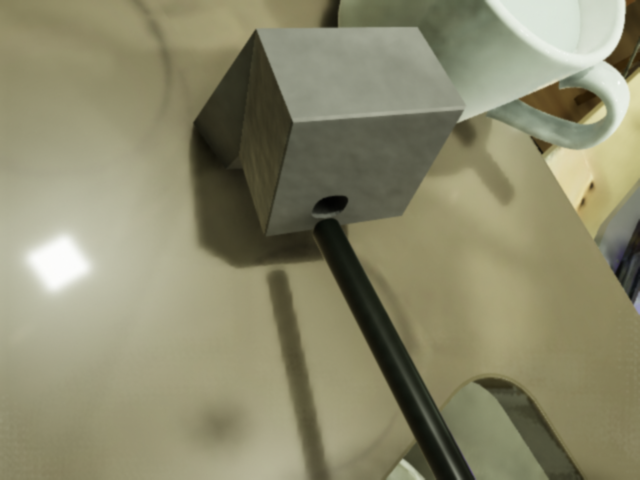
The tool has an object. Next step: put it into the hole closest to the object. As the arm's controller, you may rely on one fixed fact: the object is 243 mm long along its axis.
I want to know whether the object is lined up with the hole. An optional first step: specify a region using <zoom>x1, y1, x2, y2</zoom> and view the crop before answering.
<zoom>260, 200, 390, 330</zoom>
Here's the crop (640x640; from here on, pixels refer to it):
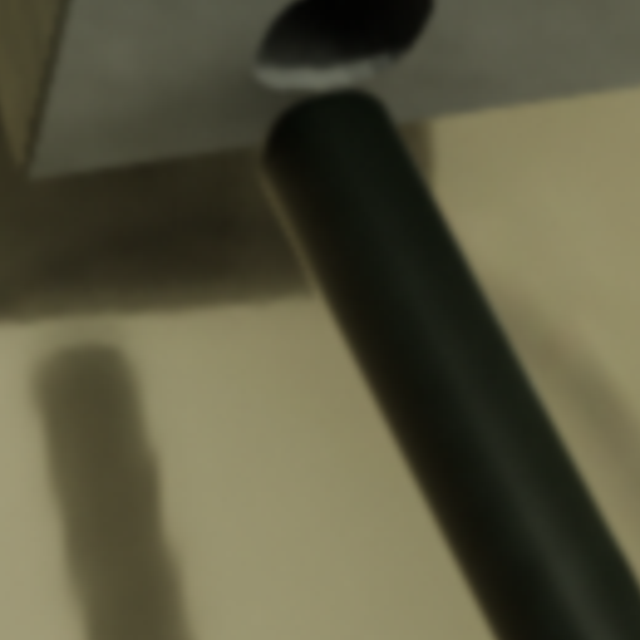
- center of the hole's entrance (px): [344, 34]
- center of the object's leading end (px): [312, 120]
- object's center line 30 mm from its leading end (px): [543, 567]
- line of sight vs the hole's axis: 59 degrees
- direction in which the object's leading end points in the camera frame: [-0.40, -0.80, 0.45]
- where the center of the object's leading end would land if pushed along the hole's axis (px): [297, 82]
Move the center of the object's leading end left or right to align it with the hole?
right
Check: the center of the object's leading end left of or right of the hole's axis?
left
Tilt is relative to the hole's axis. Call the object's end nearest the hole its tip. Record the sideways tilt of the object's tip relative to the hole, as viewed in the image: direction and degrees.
Left, 6°
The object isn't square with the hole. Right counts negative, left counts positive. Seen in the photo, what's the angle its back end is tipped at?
-6°
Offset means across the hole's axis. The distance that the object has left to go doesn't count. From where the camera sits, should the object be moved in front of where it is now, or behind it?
in front
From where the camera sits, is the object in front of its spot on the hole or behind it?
behind
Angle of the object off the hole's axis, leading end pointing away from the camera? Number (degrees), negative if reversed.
-1
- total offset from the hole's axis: 4.7 mm
